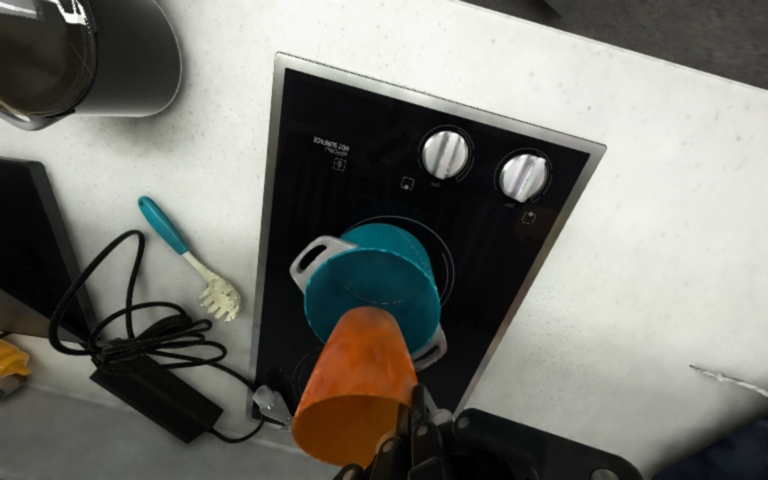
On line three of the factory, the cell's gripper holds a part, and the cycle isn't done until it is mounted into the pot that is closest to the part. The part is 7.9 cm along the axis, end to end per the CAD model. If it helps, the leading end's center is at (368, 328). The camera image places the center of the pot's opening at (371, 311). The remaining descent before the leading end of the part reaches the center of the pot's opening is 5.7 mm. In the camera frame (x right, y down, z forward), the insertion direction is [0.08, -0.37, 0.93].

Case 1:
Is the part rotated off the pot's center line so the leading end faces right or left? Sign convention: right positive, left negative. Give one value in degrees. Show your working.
Leading end at (368, 328)
50 mm back along its center line: (363, 386)
If it were straight, that would be at (357, 380)
The difference has a component of 7.2 px right
At about 1.52 px/mm, that's 7.2 / 1.52 = 4.7 mm
Its rear end leans asin(4.7 / 50) = 5° that way, so its leading end points left
Answer: -5

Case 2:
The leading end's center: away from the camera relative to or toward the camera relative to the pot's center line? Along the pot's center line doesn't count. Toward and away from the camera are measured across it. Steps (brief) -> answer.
Leading end at (368, 328), pot at (371, 311)
Gap along the axis ≈ 5.7 mm
Pushed straight in, it lands at (368, 324)
Its miss has a component of 13.4 px away from the camera
Scale that way ≈ 0.98 px/mm
Offset = 13.4 / 0.98 = 13.7 mm
Answer: Away

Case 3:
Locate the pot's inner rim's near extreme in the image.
(383, 251)

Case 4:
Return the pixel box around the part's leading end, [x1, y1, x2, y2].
[337, 305, 398, 349]

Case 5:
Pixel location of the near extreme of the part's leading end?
(372, 305)

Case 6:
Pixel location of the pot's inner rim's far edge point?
(361, 360)

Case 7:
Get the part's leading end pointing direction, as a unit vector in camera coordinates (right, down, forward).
[0.00, -0.47, 0.88]
